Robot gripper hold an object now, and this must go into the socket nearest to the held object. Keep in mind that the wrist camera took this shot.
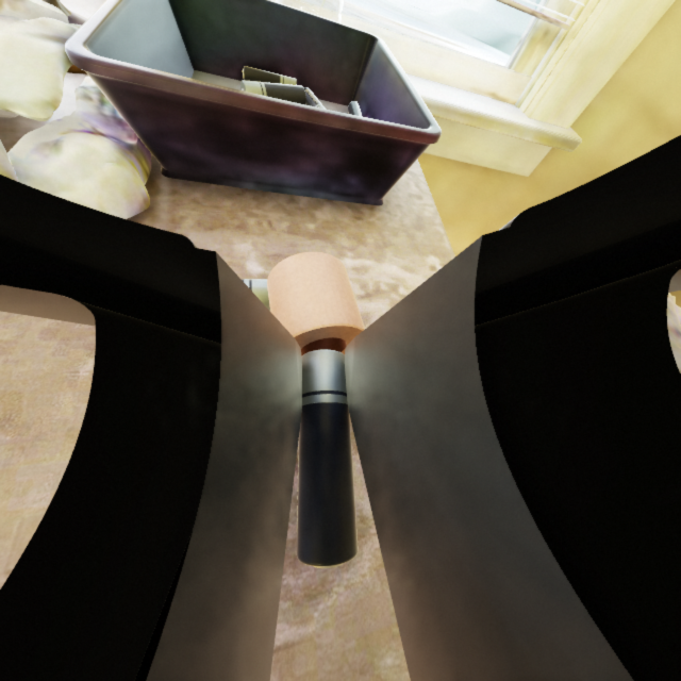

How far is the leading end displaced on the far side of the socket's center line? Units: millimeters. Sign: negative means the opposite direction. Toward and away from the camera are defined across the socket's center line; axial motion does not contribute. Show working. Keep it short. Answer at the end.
Leading end at (323, 354), socket at (323, 349)
Gap along the axis ≈ 2.4 mm
Pushed straight in, it lands at (321, 347)
Its miss has a component of 2.2 px to the near side
Scale that way ≈ 1.3 px/mm
Offset = 2.2 / 1.3 = 1.7 mm
Answer: -1.7
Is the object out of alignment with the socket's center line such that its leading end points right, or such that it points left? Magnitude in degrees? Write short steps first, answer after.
Leading end at (323, 354)
50 mm back along its center line: (327, 558)
If it were straight, that would be at (368, 551)
The difference has a component of 41.1 px left
At about 4.45 px/mm, that's 41.1 / 4.45 = 9.2 mm
Its rear end leans asin(9.2 / 50) = 11° that way, so its leading end points right
Answer: right, 11°
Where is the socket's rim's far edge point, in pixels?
(325, 358)
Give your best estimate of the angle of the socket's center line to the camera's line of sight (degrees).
66°
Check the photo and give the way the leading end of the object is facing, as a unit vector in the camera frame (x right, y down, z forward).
[-0.05, -0.90, 0.43]
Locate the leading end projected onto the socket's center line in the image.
(325, 356)
